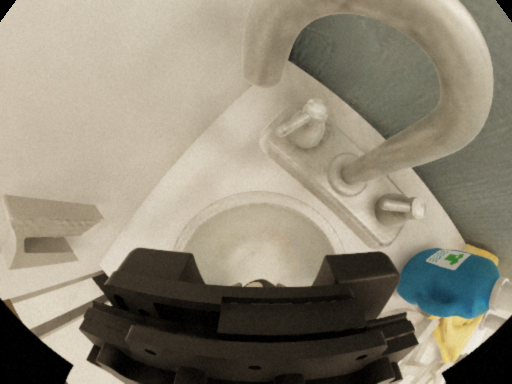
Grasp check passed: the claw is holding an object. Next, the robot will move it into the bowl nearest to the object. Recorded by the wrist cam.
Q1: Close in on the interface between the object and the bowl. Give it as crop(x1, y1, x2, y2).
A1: crop(130, 114, 400, 384)
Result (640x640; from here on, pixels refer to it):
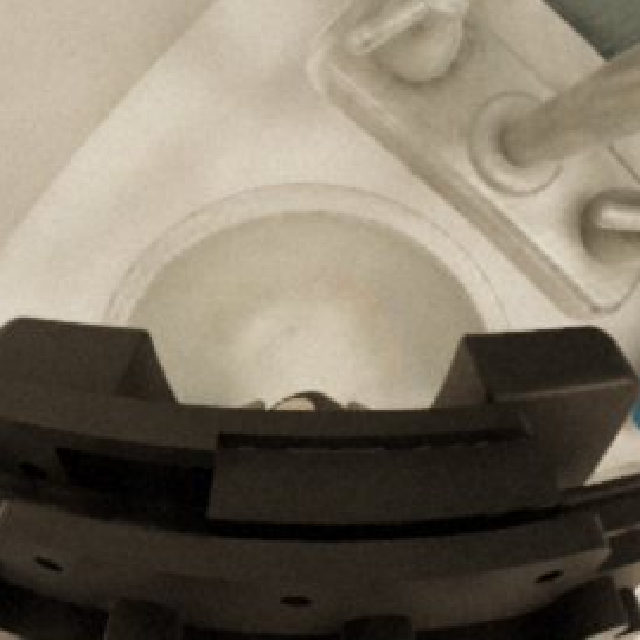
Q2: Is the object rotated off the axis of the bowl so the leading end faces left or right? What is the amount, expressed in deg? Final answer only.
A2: 1° right
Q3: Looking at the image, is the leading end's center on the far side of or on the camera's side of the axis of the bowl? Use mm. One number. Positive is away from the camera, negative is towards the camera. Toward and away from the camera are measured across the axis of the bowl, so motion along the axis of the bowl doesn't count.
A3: 6.8
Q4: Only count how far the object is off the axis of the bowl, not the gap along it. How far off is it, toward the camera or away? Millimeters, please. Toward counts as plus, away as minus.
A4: -6.8 mm
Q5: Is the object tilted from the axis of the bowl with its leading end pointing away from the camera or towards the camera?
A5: Towards
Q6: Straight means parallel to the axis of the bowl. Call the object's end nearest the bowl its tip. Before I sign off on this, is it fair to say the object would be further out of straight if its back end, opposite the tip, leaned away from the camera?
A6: Yes
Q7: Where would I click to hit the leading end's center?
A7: x=310, y=429
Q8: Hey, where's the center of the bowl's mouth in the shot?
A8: x=304, y=408
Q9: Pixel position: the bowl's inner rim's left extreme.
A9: x=115, y=403
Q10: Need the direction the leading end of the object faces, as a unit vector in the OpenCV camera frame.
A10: [0.02, -0.03, 1.00]
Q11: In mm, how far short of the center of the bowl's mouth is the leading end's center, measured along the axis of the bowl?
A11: Hard to tell at this size: about 0 to 16 mm. A closer look would help.
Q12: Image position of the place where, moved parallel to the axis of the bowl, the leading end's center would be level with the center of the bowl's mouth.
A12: x=309, y=425
